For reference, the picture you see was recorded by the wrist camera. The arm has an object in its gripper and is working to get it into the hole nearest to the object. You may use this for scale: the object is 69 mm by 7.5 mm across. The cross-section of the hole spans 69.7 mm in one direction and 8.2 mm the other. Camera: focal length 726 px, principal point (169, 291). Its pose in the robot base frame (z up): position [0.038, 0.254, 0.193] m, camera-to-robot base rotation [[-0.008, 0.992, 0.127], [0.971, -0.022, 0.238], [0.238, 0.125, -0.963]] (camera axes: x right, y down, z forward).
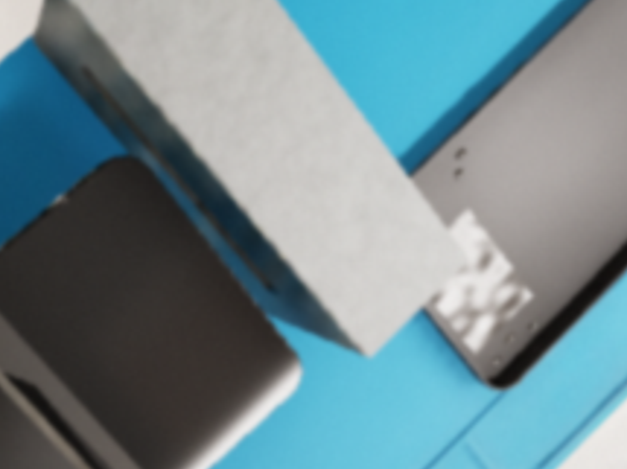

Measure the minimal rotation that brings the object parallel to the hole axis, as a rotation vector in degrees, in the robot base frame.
[0, 0, 2]
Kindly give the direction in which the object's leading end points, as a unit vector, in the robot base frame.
[-0.64, 0.77, 0.01]
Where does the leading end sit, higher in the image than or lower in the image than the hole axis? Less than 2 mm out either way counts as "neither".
Lower
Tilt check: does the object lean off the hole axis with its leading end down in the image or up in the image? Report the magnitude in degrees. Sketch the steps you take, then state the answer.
Leading end at (222, 262)
30 mm back along its center line: (122, 349)
If it were straight, that would be at (126, 353)
The difference has a component of 5.3 px up in the image
At about 4.46 px/mm, that's 5.3 / 4.46 = 1.2 mm
Its rear end leans asin(1.2 / 30) = 2° that way, so its leading end points down in the image
=> 2 deg down
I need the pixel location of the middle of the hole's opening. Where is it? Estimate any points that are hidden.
(183, 186)
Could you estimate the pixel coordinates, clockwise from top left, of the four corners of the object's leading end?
(131, 153), (138, 151), (308, 366), (295, 358)
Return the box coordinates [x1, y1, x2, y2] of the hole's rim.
[79, 63, 281, 296]
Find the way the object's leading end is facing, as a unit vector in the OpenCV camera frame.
[0.75, -0.65, 0.09]
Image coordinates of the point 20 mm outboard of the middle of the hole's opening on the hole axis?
(120, 244)
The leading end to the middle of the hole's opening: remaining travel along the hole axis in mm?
6.2 mm
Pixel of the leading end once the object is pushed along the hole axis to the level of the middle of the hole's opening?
(241, 244)
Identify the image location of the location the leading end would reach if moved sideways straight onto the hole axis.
(164, 204)
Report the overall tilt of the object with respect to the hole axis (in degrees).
2
